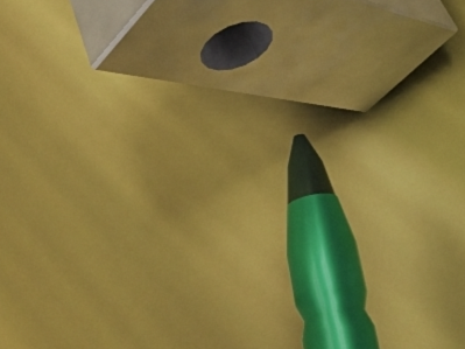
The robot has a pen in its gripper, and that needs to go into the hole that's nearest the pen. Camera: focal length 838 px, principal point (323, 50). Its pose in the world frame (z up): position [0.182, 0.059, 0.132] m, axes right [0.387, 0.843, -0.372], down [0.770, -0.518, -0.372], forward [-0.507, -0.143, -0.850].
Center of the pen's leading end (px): (299, 136)
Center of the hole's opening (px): (237, 46)
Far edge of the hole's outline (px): (245, 65)
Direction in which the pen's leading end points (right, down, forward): [-0.20, -0.87, 0.45]
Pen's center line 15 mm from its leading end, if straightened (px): (345, 238)
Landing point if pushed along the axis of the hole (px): (258, 45)

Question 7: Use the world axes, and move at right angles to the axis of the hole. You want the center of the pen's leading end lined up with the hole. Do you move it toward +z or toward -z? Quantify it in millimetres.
+z, 2.6 mm

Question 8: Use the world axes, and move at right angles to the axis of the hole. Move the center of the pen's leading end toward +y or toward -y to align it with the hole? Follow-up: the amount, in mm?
-y, 2.1 mm

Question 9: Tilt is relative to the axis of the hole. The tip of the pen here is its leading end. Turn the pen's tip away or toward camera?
away

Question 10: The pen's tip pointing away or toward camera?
toward

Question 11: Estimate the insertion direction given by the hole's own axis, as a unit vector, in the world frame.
[-1.00, 0.00, 0.00]

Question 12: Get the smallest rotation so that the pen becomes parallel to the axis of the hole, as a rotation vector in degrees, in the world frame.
[0, -1, 13]

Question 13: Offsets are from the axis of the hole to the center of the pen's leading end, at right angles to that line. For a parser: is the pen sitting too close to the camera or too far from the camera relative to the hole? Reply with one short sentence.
It is too far from the camera.

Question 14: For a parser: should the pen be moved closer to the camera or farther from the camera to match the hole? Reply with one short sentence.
It should be moved closer to the camera.
